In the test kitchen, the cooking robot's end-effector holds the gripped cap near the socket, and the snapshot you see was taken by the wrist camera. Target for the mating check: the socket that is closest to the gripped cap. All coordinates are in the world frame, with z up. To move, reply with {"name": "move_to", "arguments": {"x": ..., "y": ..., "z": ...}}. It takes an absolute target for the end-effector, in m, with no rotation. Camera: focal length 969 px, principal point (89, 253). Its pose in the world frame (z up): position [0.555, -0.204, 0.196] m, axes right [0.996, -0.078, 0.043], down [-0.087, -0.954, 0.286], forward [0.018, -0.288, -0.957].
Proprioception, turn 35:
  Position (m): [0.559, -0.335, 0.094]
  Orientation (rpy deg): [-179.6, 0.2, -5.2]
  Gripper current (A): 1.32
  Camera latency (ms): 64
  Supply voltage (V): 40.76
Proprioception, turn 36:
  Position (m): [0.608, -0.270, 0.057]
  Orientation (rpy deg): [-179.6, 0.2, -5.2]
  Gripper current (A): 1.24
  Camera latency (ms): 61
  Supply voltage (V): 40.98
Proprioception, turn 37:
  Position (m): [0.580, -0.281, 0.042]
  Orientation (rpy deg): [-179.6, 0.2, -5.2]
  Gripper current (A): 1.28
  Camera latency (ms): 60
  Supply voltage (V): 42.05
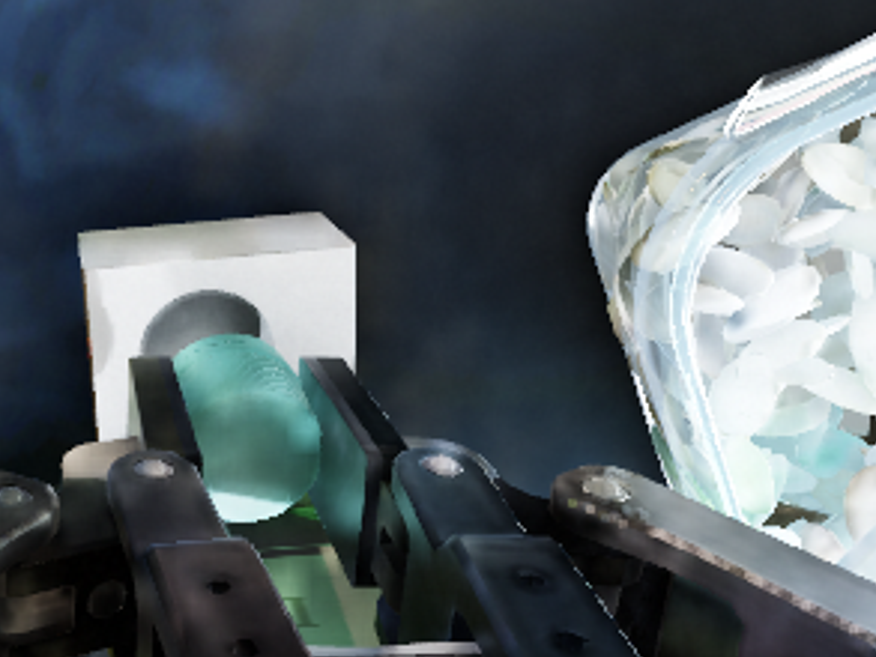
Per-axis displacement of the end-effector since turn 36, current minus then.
[-0.028, -0.011, -0.015]
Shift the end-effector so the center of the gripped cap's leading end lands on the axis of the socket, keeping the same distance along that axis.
{"name": "move_to", "arguments": {"x": 0.579, "y": -0.280, "z": 0.042}}
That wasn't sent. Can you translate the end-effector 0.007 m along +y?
{"name": "move_to", "arguments": {"x": 0.580, "y": -0.274, "z": 0.042}}
